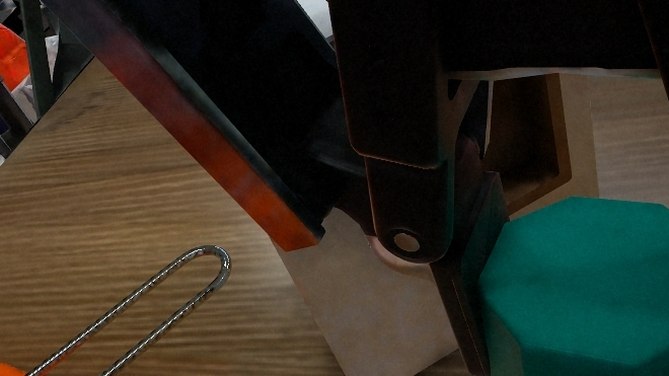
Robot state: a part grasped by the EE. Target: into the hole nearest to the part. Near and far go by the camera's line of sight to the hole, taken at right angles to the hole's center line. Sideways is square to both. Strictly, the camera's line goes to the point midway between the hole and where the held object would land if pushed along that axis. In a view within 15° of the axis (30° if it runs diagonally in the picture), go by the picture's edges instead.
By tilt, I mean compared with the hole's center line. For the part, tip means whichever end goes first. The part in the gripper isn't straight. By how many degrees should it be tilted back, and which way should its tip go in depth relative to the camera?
7°, tip toward the camera

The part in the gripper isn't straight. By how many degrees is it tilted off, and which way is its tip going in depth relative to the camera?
7°, tip away from the camera

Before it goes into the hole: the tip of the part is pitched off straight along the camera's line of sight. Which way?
Away from the lens

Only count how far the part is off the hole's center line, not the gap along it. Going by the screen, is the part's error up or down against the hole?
The error is down on the screen.

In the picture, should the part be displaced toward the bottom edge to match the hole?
No

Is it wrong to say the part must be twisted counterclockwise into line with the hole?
No

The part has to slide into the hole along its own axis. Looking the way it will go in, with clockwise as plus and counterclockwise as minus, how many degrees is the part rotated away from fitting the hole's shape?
+6°

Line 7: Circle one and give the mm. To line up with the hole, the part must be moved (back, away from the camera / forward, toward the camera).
Forward, toward the camera, 8.6 mm
